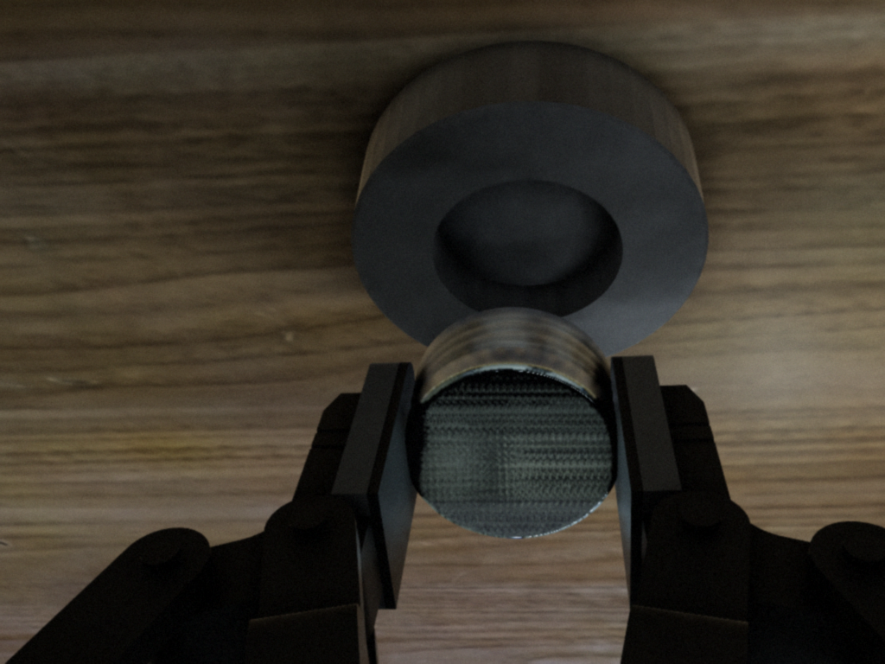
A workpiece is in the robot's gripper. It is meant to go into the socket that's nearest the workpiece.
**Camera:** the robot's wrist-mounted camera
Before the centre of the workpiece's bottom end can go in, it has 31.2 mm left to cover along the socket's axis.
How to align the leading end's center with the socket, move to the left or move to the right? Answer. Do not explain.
Right

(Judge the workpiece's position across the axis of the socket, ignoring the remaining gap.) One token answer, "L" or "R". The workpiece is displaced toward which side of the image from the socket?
L

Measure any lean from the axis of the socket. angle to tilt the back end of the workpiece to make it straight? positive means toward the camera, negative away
-16°

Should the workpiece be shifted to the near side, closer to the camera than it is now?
Yes

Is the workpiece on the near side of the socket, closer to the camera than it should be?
No
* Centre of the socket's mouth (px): (526, 255)
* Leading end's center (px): (513, 394)
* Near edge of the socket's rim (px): (528, 179)
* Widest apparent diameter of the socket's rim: 190 px
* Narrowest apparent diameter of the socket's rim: 142 px
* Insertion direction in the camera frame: [0.07, -0.72, 0.69]
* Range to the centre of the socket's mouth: 19.0 cm
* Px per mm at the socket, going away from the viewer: 3.8
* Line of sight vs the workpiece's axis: 34°
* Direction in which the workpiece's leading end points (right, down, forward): [0.09, -0.50, 0.86]
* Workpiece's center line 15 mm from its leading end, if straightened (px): (512, 463)
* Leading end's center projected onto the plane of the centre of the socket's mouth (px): (516, 273)
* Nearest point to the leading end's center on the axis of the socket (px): (525, 376)
